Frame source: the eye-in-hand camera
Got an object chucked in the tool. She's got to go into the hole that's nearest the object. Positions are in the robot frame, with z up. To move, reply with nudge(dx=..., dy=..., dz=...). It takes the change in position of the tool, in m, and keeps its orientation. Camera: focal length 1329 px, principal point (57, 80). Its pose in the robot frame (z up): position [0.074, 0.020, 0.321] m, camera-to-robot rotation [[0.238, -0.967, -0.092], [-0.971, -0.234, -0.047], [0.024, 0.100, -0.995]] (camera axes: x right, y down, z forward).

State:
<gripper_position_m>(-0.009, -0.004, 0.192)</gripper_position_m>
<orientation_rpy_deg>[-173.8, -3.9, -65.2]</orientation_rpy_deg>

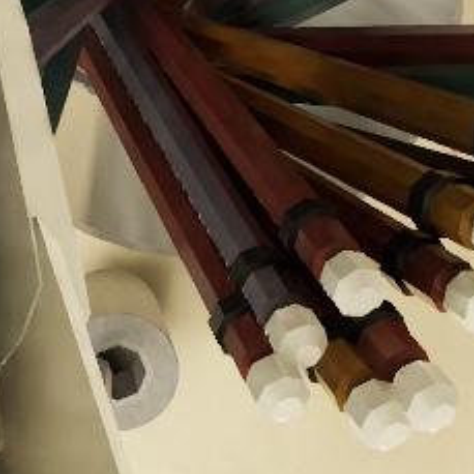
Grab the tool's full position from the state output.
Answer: (-0.009, -0.004, 0.192)

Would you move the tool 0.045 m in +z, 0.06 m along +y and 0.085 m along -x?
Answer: nudge(dx=-0.085, dy=0.060, dz=0.045)
